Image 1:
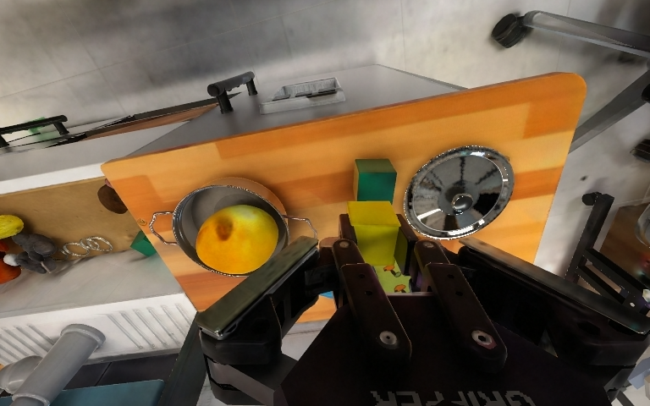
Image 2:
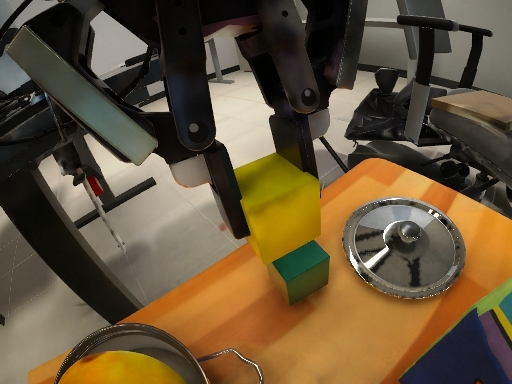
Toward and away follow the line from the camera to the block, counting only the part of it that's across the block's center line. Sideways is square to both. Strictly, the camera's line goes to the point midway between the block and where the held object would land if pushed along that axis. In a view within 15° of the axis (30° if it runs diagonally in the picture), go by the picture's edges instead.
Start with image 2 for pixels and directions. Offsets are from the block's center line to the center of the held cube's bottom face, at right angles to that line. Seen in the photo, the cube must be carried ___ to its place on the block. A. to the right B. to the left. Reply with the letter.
A

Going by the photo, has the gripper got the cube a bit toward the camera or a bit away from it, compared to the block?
A bit toward the camera, 11.2 mm.

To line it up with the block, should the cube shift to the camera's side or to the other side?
the other side
